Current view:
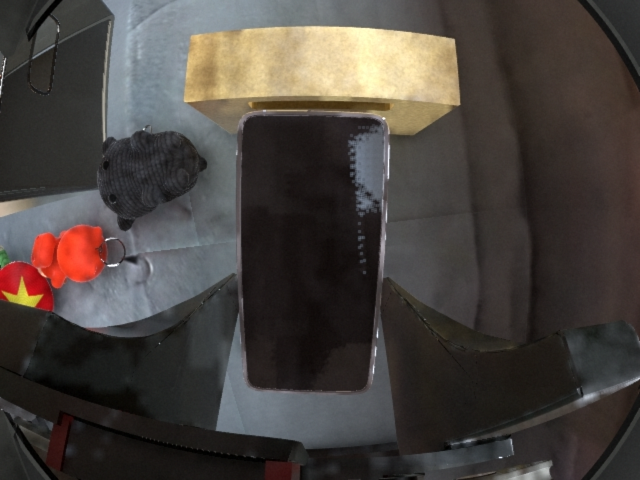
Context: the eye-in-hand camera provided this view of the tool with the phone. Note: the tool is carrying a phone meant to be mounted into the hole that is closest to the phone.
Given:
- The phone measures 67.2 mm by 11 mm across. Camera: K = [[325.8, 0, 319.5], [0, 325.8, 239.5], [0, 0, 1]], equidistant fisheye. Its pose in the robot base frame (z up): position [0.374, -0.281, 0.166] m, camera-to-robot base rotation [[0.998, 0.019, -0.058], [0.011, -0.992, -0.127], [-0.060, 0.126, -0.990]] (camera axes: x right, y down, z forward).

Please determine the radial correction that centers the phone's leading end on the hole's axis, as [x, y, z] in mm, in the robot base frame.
[2.4, 0.0, -14.0]
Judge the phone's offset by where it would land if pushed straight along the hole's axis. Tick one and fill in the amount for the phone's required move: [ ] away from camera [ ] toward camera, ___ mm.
Away from camera, 14 mm
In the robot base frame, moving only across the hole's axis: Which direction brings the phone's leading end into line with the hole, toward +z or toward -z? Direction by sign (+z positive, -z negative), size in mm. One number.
-14
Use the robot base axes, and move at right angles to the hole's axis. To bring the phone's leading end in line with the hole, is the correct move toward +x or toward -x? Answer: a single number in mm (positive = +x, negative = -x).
+2
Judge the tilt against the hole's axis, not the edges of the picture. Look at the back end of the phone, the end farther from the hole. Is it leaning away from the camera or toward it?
Away
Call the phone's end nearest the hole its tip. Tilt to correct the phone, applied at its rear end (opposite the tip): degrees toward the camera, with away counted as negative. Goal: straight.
3°
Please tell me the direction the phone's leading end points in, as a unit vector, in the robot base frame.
[0.02, 1.00, 0.04]
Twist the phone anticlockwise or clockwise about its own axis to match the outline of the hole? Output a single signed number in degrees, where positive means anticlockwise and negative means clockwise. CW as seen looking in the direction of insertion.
0
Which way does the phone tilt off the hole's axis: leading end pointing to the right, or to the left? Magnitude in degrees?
1° right
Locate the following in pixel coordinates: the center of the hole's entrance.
[321, 104]
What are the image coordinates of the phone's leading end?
[313, 112]
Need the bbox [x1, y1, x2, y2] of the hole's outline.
[247, 102, 395, 111]
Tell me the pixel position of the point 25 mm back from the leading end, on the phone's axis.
[312, 167]
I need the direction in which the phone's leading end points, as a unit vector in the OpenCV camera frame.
[0.03, -0.99, -0.17]
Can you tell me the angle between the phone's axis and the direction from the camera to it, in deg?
77
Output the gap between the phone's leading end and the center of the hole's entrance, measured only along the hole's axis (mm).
8
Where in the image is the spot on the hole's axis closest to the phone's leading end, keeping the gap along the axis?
[320, 119]
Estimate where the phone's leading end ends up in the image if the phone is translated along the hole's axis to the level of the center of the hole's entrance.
[314, 96]
